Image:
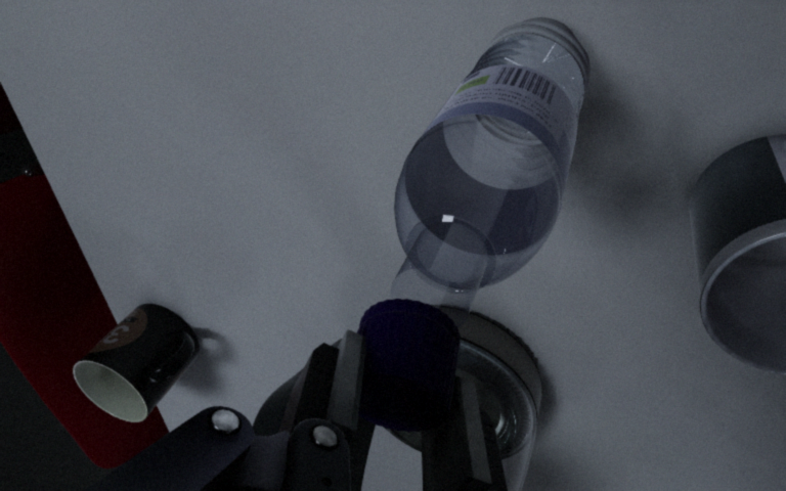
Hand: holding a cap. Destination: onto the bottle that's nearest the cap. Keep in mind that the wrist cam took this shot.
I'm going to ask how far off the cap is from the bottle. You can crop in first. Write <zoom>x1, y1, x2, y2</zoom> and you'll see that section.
<zoom>270, 201, 560, 491</zoom>
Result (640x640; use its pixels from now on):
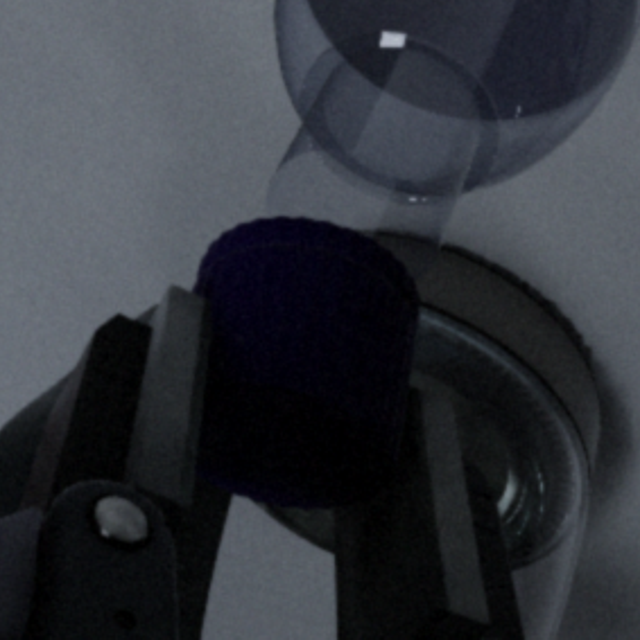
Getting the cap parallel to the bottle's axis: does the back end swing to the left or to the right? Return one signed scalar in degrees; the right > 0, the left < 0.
-10
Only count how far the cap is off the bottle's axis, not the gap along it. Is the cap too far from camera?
Yes
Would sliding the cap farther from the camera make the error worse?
Yes
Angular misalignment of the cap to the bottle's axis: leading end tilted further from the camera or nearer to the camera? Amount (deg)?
6° nearer
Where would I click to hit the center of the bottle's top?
[396, 125]
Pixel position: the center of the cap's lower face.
[310, 285]
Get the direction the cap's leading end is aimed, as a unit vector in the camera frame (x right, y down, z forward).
[0.20, -0.70, 0.69]
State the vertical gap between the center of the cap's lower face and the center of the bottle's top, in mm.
31.8
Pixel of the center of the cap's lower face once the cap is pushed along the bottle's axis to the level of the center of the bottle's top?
[375, 147]
